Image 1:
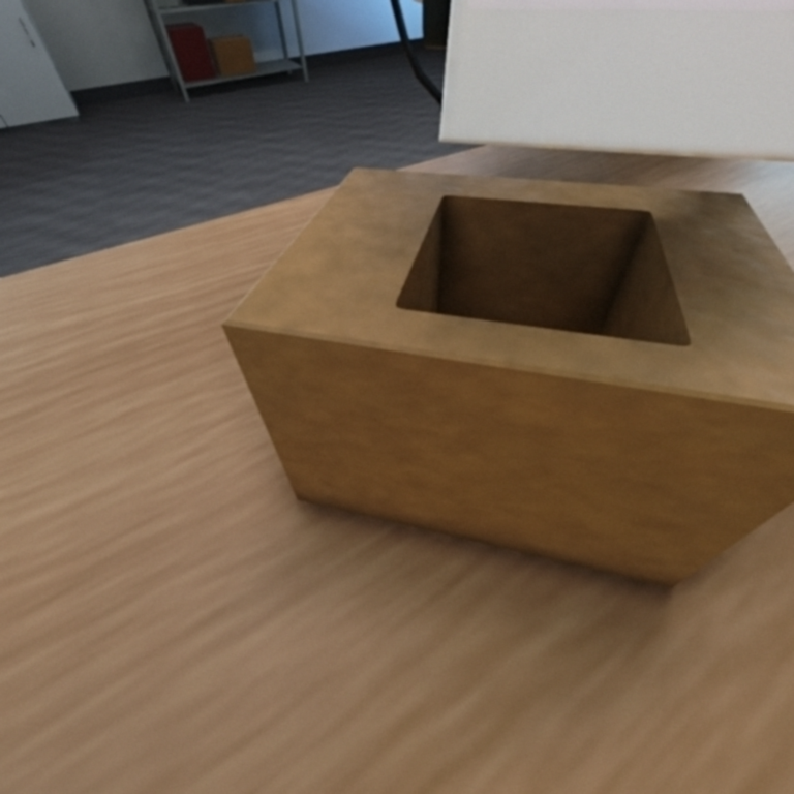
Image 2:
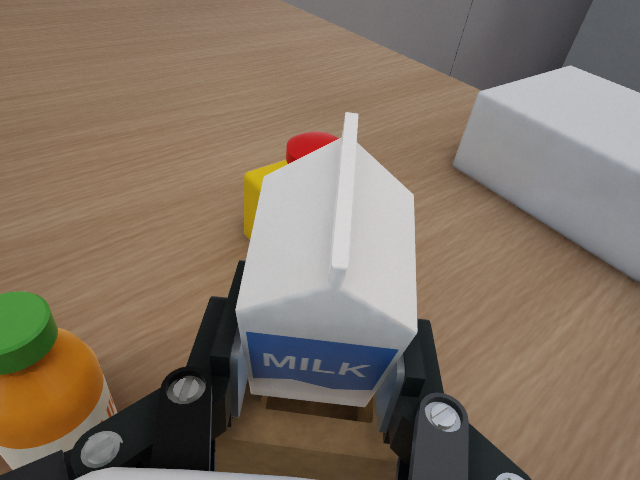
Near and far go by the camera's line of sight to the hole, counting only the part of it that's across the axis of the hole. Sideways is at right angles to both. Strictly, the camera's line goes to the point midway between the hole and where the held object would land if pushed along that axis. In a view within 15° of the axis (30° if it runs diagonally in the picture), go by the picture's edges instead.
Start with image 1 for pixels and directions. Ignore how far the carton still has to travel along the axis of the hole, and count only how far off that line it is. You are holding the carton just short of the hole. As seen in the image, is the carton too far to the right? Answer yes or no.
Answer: Yes
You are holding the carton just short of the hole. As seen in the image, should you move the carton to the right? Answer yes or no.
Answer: No
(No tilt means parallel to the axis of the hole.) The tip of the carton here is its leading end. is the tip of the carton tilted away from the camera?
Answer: no
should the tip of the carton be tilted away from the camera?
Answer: yes
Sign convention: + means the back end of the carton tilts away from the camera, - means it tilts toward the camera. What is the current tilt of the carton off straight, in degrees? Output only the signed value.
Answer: +15.7
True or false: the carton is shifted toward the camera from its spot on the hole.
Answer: False
